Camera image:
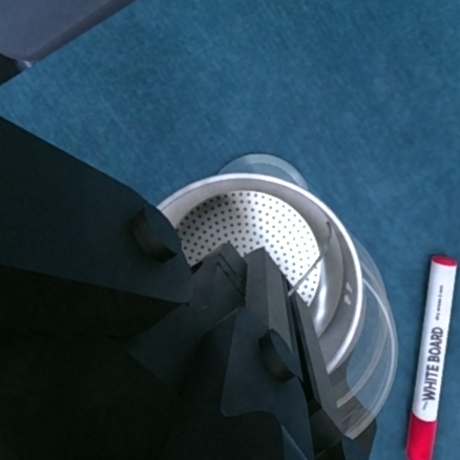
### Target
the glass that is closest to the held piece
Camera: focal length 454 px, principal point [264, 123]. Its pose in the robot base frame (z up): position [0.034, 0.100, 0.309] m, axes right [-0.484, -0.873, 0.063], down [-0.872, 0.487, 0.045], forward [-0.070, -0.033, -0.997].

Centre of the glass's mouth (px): [288, 356]
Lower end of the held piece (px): [242, 268]
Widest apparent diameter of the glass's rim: 204 px
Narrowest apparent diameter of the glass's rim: 195 px
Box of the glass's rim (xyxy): [186, 257, 387, 454]
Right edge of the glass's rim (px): [387, 338]
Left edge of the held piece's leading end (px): [154, 281]
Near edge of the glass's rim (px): [274, 256]
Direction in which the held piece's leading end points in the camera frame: [-0.06, -0.06, 1.00]
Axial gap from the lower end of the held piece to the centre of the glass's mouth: 13.0 mm
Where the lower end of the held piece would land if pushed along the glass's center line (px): [241, 250]

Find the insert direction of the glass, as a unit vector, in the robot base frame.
[0.00, 0.00, -1.00]

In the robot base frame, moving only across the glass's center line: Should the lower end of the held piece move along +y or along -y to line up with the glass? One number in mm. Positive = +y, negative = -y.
3.2

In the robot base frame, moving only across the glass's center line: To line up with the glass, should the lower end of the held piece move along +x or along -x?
-x

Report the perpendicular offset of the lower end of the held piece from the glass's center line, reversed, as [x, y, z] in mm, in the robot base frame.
[-31.9, 3.2, 0.0]

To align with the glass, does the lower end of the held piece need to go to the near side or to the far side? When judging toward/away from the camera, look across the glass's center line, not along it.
Far side

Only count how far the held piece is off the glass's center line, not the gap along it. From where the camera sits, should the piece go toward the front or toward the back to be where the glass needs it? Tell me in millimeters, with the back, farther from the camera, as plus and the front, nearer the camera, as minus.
+31.0 mm
